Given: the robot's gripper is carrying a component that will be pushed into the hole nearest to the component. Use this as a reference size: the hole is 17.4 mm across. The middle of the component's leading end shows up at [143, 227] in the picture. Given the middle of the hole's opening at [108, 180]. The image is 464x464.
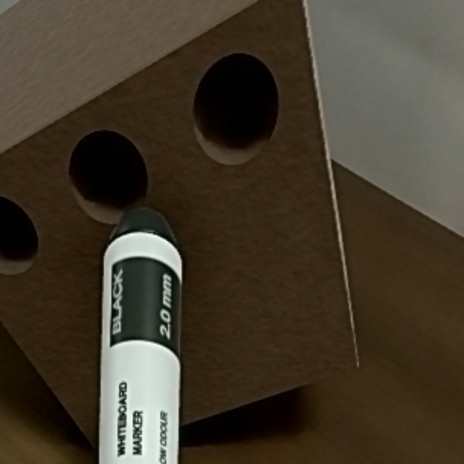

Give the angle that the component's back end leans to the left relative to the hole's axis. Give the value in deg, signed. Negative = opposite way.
-1
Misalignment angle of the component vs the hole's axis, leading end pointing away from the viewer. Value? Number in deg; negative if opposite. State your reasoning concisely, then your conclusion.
If it were straight, the component would be seen about 31° from end-on
It's seen about 50° from end-on
Its back end leans 50 - 31 = 19° away from the viewer, so its leading end points toward the viewer
Answer: -19
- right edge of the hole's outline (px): [147, 186]
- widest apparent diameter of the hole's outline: 94 px
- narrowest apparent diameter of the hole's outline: 77 px
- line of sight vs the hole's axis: 29°
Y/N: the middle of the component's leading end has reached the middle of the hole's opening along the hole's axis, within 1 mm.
no
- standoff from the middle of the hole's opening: 14.8 mm
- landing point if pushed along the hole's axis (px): [145, 182]
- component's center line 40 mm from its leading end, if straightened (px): [139, 367]
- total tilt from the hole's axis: 19°
